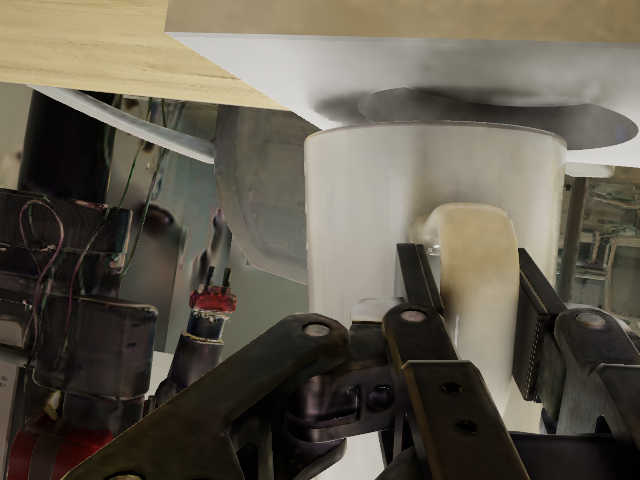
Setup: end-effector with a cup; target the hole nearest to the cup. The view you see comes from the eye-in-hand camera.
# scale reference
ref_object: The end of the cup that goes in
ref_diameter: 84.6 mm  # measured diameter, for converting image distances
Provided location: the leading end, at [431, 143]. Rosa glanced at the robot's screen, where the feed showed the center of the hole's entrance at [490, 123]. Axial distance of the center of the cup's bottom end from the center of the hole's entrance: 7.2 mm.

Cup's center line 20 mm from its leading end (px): [429, 204]
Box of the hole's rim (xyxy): [357, 85, 638, 150]
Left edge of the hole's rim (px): [357, 109]
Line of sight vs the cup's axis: 81°
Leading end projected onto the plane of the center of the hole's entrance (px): [434, 121]

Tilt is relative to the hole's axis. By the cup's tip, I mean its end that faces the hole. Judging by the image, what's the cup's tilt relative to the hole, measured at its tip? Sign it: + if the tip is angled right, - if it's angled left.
-6°

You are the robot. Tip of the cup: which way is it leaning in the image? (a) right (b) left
b

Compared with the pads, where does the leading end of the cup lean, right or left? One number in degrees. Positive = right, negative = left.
0

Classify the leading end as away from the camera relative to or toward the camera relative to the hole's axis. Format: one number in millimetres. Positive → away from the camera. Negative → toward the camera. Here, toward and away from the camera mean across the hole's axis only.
6.3

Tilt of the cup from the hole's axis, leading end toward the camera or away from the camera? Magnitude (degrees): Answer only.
1° toward
